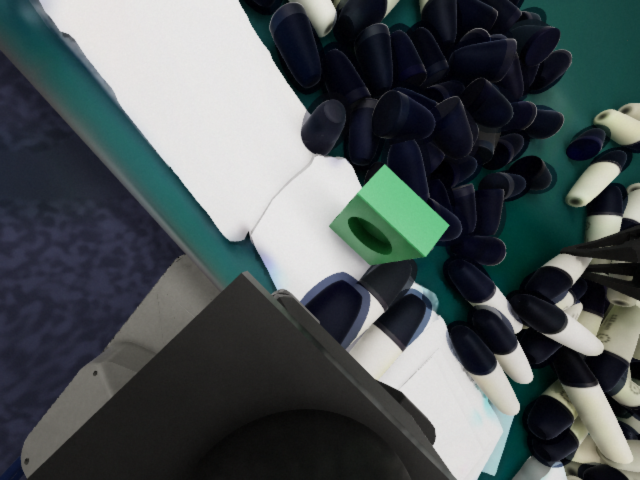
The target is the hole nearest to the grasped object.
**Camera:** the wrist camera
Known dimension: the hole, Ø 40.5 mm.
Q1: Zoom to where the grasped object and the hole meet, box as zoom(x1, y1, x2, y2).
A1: zoom(300, 180, 470, 350)
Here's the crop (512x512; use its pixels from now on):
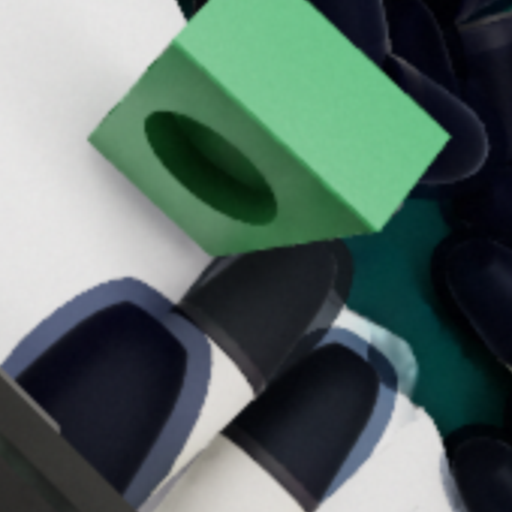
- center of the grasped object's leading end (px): [170, 310]
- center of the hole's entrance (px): [207, 169]
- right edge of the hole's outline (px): [272, 221]
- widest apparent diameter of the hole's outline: 163 px
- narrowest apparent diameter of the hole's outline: 64 px
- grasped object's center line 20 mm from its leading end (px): [113, 378]
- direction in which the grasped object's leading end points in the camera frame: [0.67, -0.70, 0.26]
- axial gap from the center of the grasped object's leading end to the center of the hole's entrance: 34.8 mm
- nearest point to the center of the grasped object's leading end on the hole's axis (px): [118, 271]
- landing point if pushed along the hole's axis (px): [260, 201]

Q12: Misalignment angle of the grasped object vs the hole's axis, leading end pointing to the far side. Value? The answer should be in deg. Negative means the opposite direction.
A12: 1

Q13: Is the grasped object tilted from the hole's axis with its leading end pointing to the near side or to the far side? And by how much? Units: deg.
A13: 1° to the far side

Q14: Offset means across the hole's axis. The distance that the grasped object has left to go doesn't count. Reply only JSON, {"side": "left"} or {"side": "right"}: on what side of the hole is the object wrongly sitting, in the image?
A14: {"side": "right"}

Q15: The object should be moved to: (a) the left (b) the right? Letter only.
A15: a

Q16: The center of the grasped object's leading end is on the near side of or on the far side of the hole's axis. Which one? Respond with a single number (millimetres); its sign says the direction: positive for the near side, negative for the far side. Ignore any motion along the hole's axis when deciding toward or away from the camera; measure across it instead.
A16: 5.2

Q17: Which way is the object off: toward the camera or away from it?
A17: Toward the camera, 5.2 mm.
